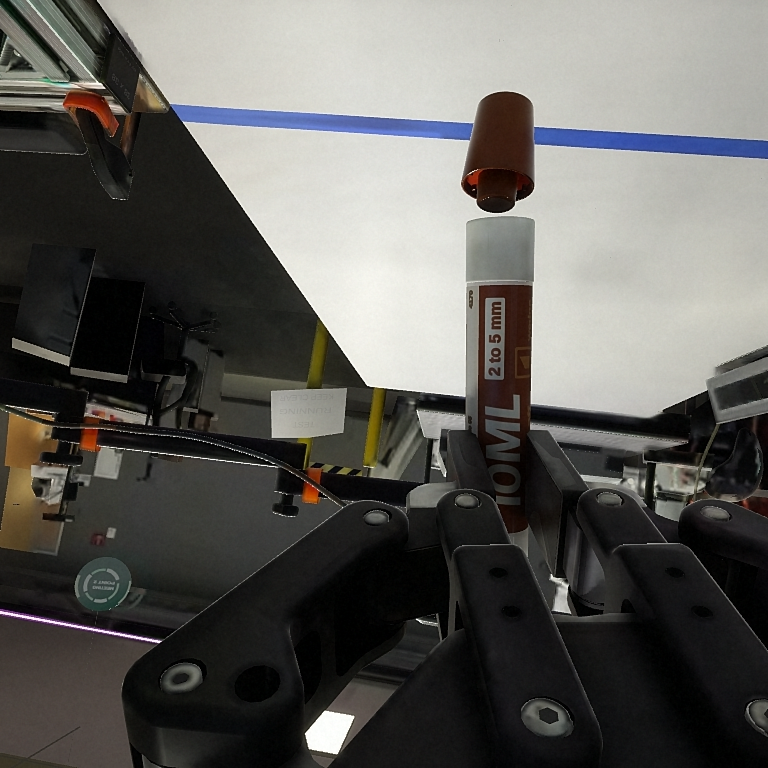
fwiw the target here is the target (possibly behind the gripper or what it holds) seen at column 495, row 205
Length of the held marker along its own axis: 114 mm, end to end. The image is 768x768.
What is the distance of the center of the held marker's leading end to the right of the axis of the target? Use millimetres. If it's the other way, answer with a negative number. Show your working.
Leading end at [500, 221], target at [495, 205]
Gap along the axis ≈ 3.2 mm
Pushed straight on, it lands at [501, 210]
Its miss has a component of 6.4 px right
Scale that way ≈ 3.87 px/mm
Offset = 6.4 / 3.87 = 1.7 mm
Final answer: 1.7
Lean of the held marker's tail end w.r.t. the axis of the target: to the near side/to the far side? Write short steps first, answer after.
If it were straight, the held marker would be seen about 65° from end-on
It's seen about 81° from end-on
Its tail end leans 81 - 65 = 16° to the far side, so its leading end points to the near side
Final answer: far side
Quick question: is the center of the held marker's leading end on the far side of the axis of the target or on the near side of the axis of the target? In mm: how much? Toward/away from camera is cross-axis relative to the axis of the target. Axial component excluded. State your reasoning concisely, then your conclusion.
Leading end at [500, 221], target at [495, 205]
Gap along the axis ≈ 3.2 mm
Pushed straight on, it lands at [501, 210]
Its miss has a component of 4.2 px to the far side
Scale that way ≈ 1.78 px/mm
Offset = 4.2 / 1.78 = 2.4 mm
Final answer: 2.4 mm to the far side
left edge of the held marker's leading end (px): [466, 222]
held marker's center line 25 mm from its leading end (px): [498, 317]
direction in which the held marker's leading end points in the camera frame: [0.00, -0.99, -0.10]
